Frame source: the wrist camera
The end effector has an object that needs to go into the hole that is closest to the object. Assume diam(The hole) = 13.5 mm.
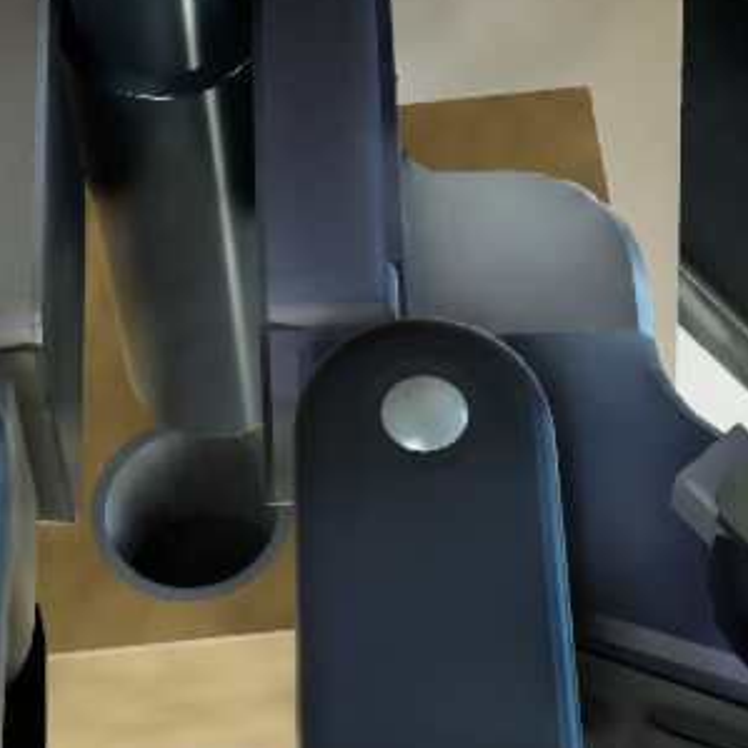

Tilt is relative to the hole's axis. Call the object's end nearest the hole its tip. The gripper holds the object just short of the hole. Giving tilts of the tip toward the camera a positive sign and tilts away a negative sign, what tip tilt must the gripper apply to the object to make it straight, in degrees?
+3°
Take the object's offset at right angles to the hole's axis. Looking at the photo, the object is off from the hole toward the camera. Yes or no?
Yes
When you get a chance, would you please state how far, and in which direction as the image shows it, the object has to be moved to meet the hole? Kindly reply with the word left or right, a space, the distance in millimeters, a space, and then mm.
left 3.5 mm
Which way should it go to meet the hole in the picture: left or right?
Left
